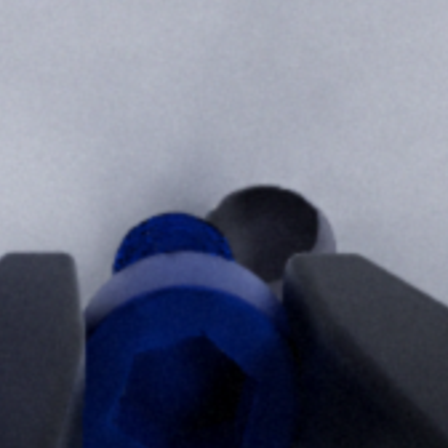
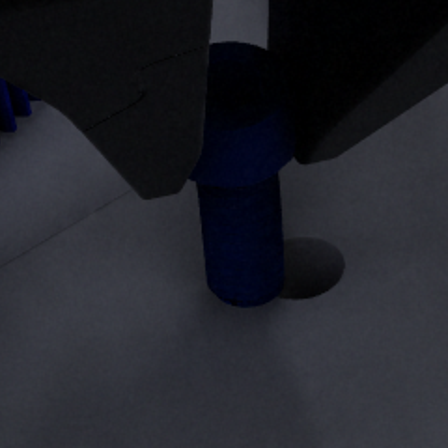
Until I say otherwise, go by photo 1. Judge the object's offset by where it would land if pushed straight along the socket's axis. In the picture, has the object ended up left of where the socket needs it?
Yes

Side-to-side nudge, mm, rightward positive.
6 mm

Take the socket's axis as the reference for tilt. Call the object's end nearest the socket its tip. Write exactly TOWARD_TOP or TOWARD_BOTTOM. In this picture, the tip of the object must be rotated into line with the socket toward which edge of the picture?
TOWARD_BOTTOM

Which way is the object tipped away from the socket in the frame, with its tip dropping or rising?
rising

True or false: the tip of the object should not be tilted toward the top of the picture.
True

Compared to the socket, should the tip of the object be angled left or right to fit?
Right.

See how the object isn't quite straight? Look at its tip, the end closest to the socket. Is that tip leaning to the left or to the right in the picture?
Left

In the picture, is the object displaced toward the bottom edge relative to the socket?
Yes

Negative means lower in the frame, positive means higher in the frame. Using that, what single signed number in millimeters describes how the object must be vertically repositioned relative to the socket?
+1 mm
